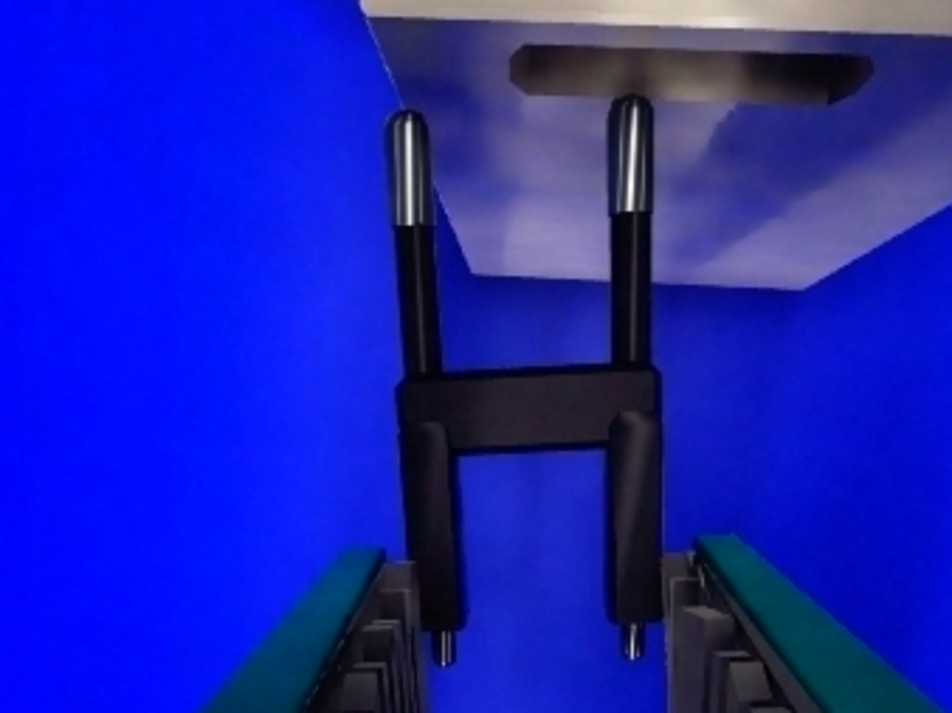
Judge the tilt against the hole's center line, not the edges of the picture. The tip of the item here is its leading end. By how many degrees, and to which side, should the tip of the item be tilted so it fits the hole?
6° to the right

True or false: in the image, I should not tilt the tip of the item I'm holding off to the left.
True

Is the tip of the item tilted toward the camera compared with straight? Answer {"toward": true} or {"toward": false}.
{"toward": true}

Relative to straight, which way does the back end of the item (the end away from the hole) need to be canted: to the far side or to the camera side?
Camera side

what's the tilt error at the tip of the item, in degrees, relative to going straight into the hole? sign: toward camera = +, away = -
+5°

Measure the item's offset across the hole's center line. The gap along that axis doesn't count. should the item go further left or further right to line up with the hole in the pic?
further right

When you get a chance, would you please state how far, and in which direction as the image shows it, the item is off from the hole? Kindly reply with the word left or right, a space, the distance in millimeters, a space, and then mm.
left 13.3 mm

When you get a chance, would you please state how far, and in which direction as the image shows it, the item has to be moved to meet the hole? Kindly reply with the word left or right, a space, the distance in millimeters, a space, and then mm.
right 13.3 mm

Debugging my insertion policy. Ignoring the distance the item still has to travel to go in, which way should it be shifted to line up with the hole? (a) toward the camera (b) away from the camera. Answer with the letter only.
a

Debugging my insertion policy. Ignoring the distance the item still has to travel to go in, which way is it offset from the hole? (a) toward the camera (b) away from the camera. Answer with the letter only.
b

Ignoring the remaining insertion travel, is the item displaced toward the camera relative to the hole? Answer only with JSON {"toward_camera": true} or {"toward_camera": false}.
{"toward_camera": false}
